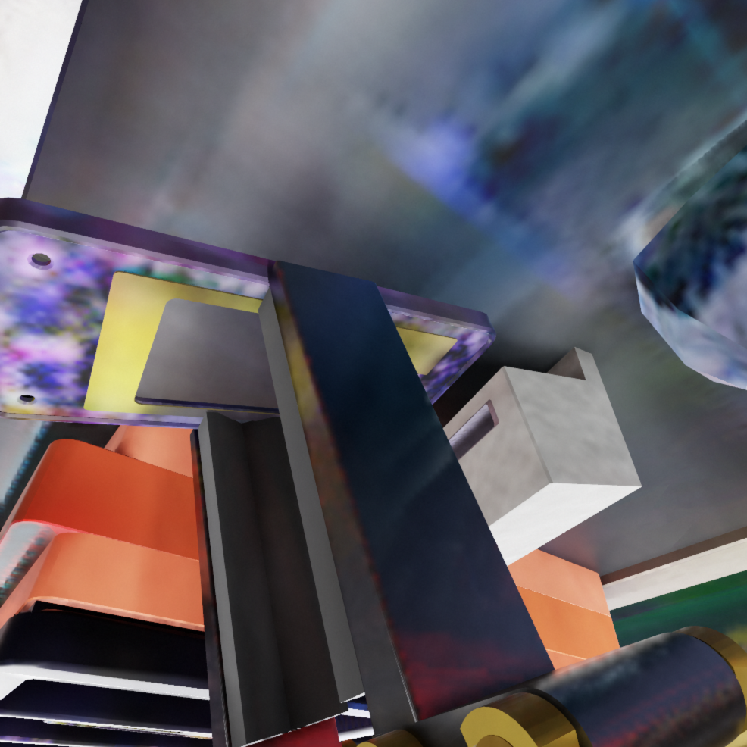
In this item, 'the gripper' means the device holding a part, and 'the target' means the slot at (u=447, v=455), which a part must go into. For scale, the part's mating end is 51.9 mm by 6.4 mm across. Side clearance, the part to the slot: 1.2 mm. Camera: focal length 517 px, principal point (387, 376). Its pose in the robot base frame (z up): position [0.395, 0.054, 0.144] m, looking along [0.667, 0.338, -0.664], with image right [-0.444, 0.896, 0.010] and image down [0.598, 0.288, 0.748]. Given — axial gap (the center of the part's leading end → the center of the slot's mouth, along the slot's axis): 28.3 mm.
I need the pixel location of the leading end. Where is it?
(442, 383)

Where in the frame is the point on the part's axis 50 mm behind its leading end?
(274, 361)

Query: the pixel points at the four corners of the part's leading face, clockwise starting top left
(492, 317), (501, 336), (400, 438), (395, 420)

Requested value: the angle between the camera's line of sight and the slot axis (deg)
55°

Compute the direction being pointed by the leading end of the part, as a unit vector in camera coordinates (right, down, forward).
[0.83, 0.11, 0.55]

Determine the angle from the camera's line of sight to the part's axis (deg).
51°

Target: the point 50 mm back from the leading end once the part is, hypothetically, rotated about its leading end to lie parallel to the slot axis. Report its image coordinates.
(268, 358)

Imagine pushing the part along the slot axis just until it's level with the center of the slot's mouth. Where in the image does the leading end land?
(518, 394)

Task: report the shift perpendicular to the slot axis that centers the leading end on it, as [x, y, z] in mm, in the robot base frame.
[40.8, -0.4, -1.6]

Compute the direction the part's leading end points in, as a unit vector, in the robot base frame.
[0.06, 0.96, -0.28]

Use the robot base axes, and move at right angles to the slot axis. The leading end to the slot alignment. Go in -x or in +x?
+x

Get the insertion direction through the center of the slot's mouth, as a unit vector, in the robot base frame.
[0.00, 0.98, -0.21]

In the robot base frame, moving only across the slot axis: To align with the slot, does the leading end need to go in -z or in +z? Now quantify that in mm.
-z, 1.6 mm

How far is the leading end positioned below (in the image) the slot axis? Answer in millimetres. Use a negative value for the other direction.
-22.4

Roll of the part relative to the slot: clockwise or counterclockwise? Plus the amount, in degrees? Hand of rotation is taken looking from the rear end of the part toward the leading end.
0°

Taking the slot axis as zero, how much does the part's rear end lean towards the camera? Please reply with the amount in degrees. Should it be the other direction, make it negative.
+5

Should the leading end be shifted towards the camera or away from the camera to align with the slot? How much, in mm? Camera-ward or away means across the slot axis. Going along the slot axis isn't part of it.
away, 34.1 mm

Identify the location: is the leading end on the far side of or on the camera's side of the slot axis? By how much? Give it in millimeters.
camera's side, 34.1 mm

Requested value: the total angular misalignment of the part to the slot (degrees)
5°
